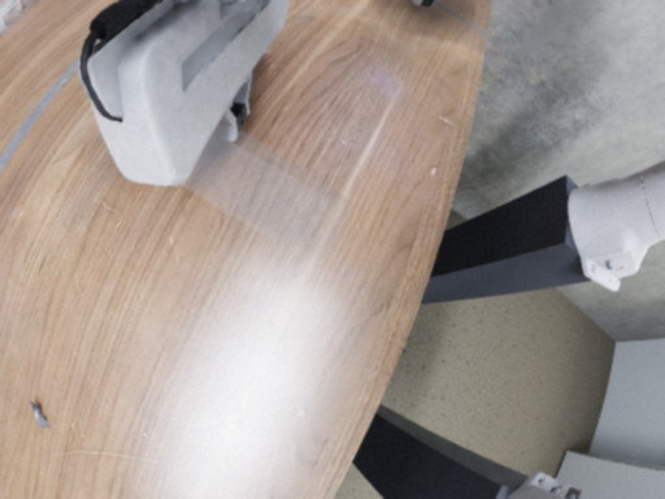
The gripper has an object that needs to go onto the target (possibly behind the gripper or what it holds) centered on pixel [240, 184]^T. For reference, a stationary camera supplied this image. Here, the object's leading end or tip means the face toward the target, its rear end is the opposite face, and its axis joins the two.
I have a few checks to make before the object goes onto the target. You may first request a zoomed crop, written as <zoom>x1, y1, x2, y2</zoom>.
<zoom>100, 20, 450, 370</zoom>
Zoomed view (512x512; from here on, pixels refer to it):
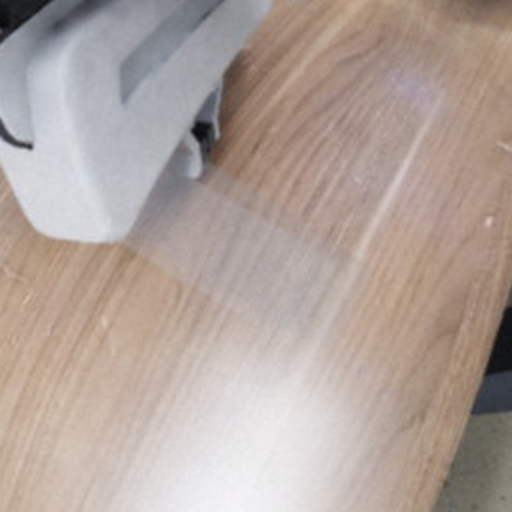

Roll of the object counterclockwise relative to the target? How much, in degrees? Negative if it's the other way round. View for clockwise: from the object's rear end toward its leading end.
-1

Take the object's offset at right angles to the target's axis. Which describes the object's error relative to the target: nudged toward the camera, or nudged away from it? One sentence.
It's nudged toward the camera.

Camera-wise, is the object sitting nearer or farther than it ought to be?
nearer

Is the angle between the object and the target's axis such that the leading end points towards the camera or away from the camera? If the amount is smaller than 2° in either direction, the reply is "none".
none

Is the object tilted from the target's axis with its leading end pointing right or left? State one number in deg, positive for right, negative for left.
-4

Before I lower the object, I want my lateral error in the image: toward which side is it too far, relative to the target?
The right.

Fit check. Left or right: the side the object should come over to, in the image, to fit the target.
Left
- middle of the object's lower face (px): (237, 236)
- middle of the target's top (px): (206, 240)
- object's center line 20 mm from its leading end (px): (242, 221)
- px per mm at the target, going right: 1.7
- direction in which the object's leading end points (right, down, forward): [-0.35, 0.18, 0.92]

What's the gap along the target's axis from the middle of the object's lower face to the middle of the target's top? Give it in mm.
Unclear from this far: roughly 11 to 39 mm. A closer look would settle it.
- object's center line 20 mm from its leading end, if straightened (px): (240, 220)
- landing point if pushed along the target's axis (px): (235, 250)
